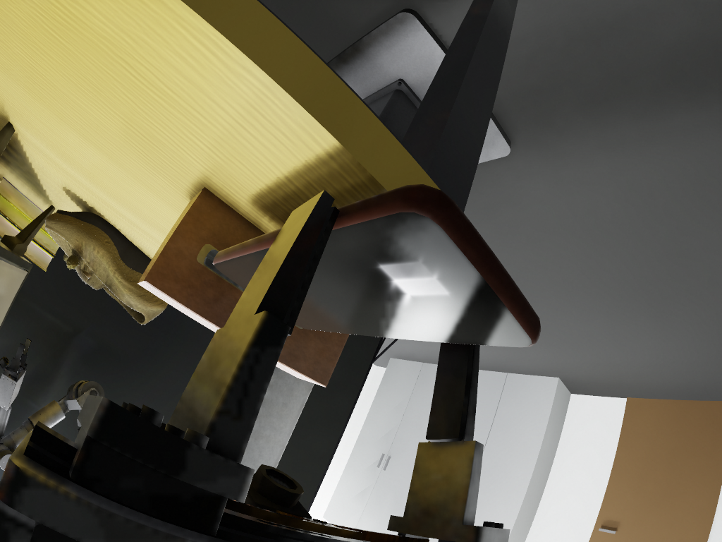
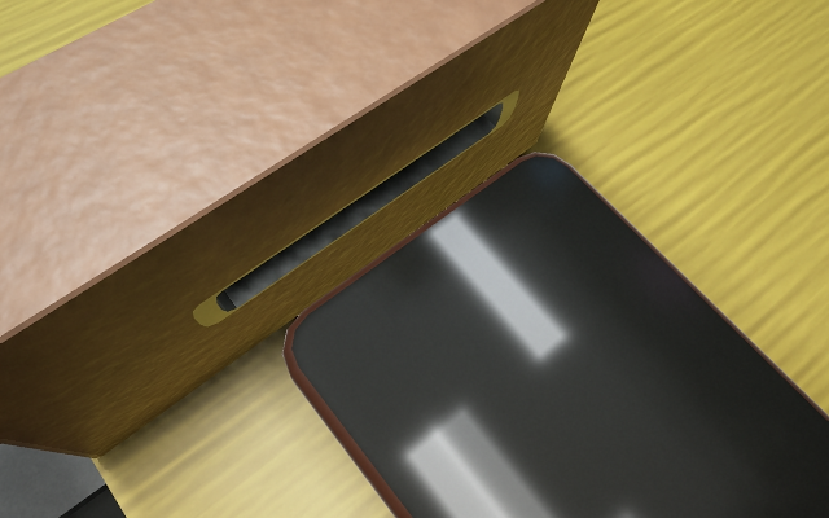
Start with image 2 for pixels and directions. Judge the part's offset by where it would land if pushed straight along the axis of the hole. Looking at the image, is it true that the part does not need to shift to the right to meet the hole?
Yes
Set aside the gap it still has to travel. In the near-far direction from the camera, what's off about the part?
It's too near the camera.
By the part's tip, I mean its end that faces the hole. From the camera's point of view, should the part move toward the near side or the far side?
Toward the far side.
